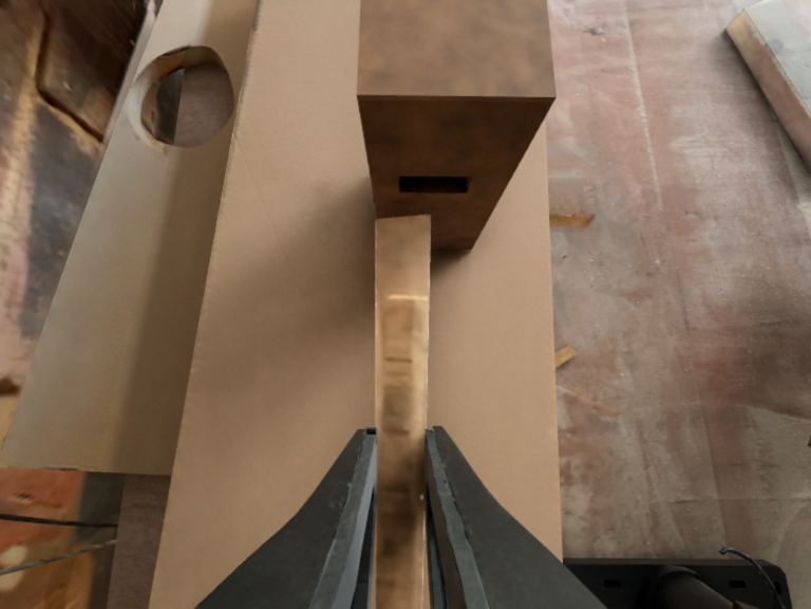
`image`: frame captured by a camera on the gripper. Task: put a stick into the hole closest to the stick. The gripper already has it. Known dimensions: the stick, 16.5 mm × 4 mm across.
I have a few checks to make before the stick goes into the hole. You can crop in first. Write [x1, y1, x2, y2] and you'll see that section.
[220, 140, 530, 450]
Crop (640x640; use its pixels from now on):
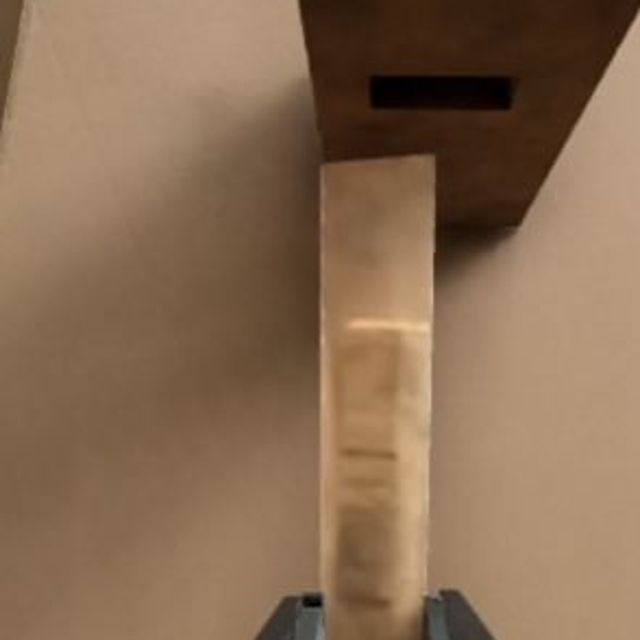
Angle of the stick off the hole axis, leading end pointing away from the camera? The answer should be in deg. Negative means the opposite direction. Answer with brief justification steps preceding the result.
If it were straight, the stick would be seen about 64° from end-on
It's seen about 70° from end-on
Its tail end leans 70 - 64 = 6° away from the camera, so its leading end points towards the camera
Answer: -6
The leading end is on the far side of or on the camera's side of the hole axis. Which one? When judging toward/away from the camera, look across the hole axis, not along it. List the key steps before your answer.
Leading end at (380, 157), hole at (442, 93)
Gap along the axis ≈ 9.4 mm
Pushed straight in, it lands at (380, 99)
Its miss has a component of 4.3 px away from the camera
Scale that way ≈ 3.72 px/mm
Offset = 4.3 / 3.72 = 1.2 mm
Answer: far side
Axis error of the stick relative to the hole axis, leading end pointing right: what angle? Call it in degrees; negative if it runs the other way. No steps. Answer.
0
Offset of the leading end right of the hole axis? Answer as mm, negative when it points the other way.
-9.1
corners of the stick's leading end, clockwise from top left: (324, 152), (436, 152), (434, 162), (326, 162)
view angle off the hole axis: 59°
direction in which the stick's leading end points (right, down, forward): [-0.01, -1.00, 0.10]
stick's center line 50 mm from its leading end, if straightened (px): (377, 511)
